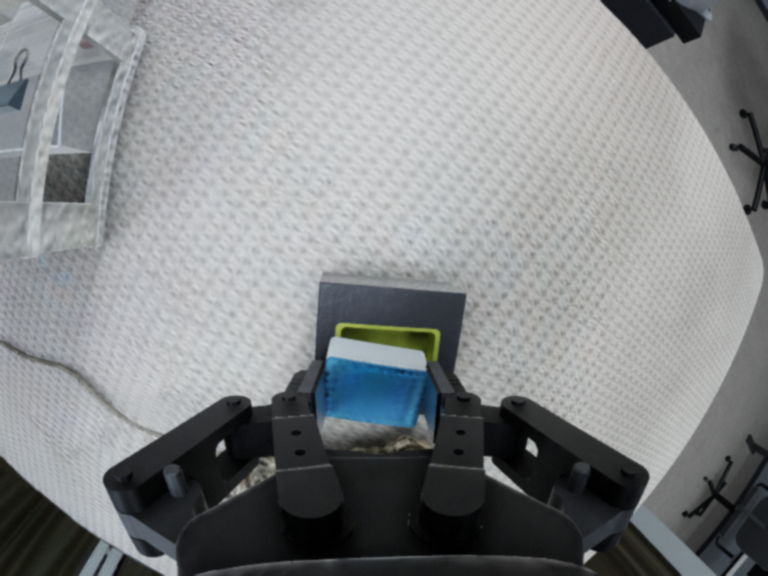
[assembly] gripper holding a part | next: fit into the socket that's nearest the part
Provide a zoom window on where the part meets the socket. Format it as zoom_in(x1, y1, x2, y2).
zoom_in(300, 280, 540, 520)
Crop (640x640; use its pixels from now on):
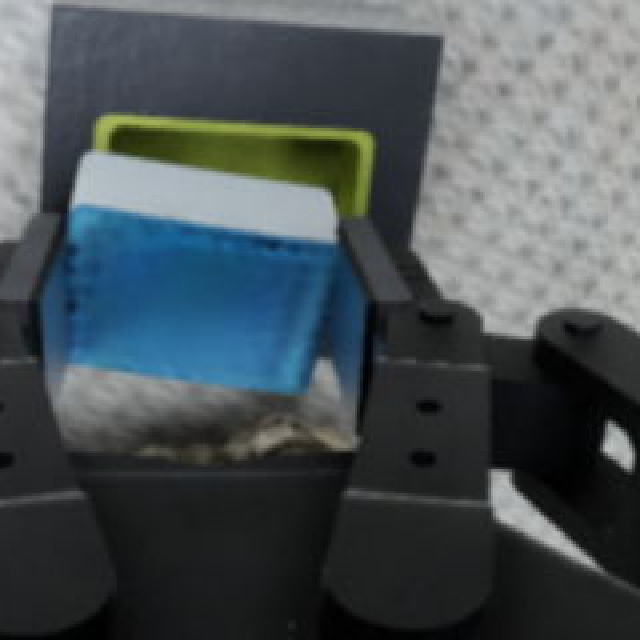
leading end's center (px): x=196, y=243
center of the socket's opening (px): x=231, y=222
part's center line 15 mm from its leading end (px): x=196, y=294
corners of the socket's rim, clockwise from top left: x=111, y=124, x=367, y=140, x=340, y=307, x=98, y=299
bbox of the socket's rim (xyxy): [98, 124, 367, 307]
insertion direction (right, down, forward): [-0.13, -0.18, 0.97]
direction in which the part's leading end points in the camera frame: [-0.03, -0.35, 0.94]
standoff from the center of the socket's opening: 7 mm
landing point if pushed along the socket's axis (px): x=191, y=227
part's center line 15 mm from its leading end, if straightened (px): x=205, y=280
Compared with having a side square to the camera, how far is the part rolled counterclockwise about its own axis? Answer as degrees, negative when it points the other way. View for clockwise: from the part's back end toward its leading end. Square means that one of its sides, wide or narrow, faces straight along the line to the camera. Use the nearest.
-11
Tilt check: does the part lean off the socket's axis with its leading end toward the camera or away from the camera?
toward
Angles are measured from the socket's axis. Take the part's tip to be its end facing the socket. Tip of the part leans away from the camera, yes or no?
No
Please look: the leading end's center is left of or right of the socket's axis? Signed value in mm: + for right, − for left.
-7
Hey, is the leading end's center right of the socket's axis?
no
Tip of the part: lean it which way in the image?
Left
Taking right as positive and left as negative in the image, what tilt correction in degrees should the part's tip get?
-8°
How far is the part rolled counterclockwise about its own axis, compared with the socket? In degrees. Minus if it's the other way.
-5
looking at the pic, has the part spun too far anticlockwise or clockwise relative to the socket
clockwise
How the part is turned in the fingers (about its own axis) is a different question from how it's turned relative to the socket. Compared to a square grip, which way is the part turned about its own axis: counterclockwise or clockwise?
clockwise
